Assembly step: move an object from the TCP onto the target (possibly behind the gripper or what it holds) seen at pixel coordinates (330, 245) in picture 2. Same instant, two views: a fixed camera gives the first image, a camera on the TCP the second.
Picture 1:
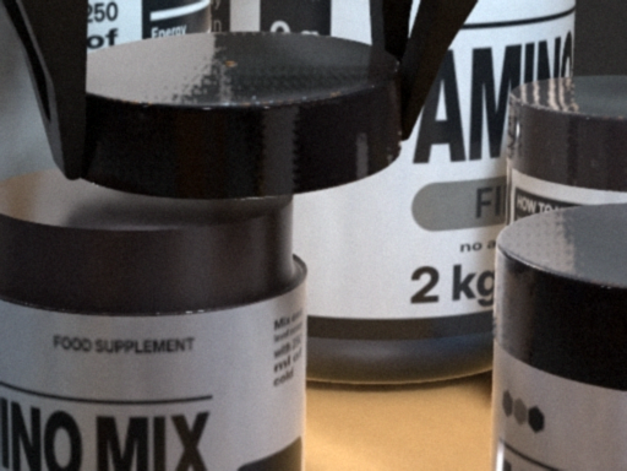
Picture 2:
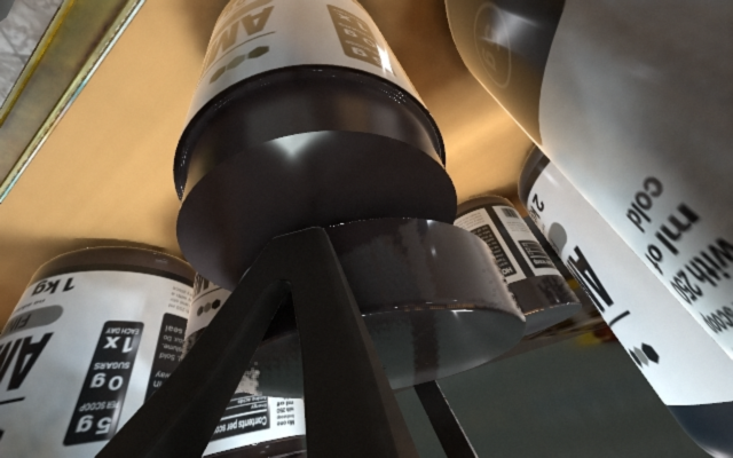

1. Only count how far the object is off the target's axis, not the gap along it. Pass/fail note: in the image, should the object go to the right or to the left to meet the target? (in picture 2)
To the left
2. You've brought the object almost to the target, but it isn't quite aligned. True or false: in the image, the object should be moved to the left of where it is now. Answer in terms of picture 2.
True
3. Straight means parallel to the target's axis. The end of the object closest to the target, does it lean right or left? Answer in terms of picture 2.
It leans right.
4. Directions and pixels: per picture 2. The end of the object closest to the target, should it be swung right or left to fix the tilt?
It should be swung left.
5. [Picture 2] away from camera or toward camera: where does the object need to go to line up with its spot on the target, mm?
toward camera, 26 mm
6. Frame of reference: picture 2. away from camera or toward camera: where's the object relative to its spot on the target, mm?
away from camera, 26 mm
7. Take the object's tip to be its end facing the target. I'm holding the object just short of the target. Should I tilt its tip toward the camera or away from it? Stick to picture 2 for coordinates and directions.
Toward the camera.
